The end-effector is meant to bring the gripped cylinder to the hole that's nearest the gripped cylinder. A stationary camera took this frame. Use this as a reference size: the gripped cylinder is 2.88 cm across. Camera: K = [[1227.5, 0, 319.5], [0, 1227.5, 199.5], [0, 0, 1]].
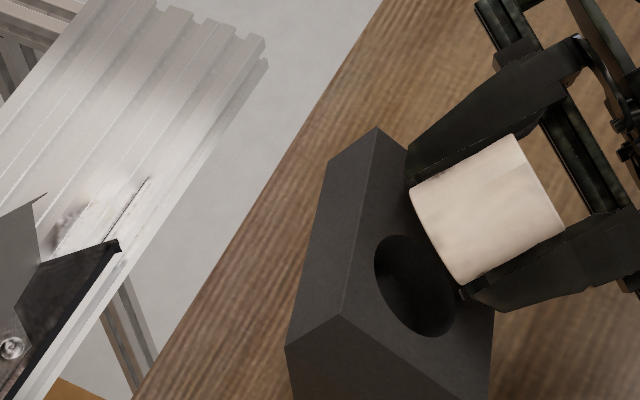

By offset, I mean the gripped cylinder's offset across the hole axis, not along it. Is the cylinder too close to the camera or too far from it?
Too far

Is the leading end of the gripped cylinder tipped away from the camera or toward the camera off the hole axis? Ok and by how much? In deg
toward, 28.4°

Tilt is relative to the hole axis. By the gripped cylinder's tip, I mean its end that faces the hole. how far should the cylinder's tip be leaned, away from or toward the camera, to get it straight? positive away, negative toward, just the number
+28.4°
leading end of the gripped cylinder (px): (435, 237)
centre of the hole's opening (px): (415, 285)
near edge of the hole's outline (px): (386, 303)
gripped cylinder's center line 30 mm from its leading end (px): (536, 182)
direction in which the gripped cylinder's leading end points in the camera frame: [-0.86, 0.48, 0.16]
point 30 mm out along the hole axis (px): (498, 235)
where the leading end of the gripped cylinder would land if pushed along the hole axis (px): (405, 256)
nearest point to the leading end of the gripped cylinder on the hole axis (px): (446, 267)
